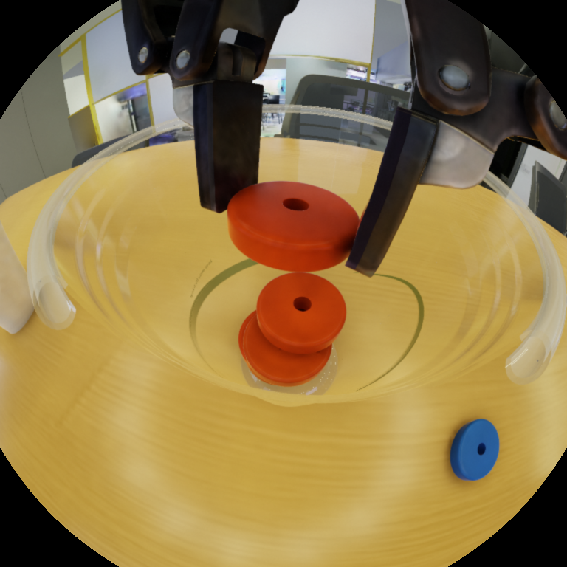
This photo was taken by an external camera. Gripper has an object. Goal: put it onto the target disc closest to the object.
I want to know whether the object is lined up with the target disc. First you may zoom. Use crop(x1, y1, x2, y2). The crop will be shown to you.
crop(160, 180, 410, 430)
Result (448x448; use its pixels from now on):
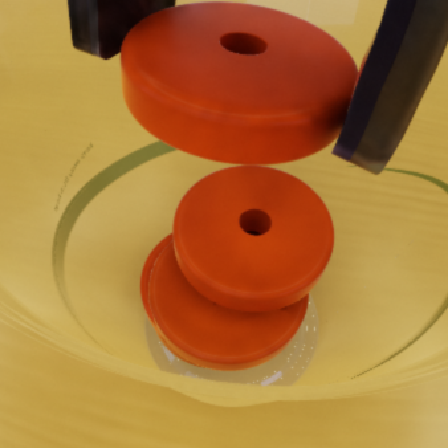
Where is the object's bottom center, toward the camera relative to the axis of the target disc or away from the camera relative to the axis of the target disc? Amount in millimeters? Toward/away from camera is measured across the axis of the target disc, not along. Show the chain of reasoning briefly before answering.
Bottom at (236, 90), target disc at (255, 221)
Gap along the axis ≈ 34.7 mm
Pushed straight on, it lands at (228, 215)
Its miss has a component of 3.3 px away from the camera
Scale that way ≈ 3.5 px/mm
Offset = 3.3 / 3.5 = 0.9 mm
Answer: 0.9 mm away
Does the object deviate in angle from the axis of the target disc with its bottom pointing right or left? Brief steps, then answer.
Bottom at (236, 90)
10 mm back along its center line: (244, 38)
If it were straight, that would be at (239, 38)
The difference has a component of 4.8 px right
At about 6.51 px/mm, that's 4.8 / 6.51 = 0.7 mm
Its tail end leans asin(0.7 / 10) = 4° that way, so its bottom points left
Answer: left
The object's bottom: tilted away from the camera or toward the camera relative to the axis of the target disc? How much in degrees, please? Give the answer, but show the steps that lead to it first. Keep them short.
If it were straight, the object would be seen about 54° from end-on
It's seen about 57° from end-on
Its tail end leans 57 - 54 = 3° away from the camera, so its bottom points toward the camera
Answer: 3 degrees toward
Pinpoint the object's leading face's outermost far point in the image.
(244, 41)
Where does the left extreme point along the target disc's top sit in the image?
(174, 212)
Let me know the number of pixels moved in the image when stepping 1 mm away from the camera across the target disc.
3.5
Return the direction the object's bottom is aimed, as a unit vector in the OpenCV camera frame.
[-0.10, 0.67, 0.73]
